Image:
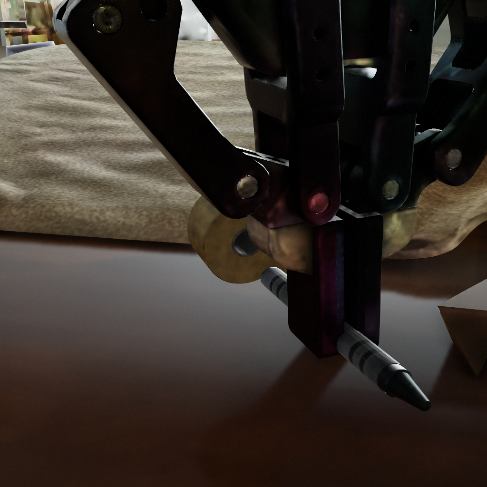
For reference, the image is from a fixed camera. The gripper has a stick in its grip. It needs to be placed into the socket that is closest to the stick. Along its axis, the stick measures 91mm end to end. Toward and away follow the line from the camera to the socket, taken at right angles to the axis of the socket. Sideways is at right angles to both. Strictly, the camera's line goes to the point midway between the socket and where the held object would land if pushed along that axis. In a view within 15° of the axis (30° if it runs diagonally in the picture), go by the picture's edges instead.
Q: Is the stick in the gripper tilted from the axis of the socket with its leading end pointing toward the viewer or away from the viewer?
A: away
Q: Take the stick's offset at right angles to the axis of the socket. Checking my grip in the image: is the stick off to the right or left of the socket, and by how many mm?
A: Left, 2 mm
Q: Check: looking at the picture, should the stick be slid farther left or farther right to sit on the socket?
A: Farther right
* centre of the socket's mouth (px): (247, 242)
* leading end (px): (270, 276)
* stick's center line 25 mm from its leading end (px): (302, 302)
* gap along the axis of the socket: 26 mm
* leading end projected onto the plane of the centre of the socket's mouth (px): (241, 245)
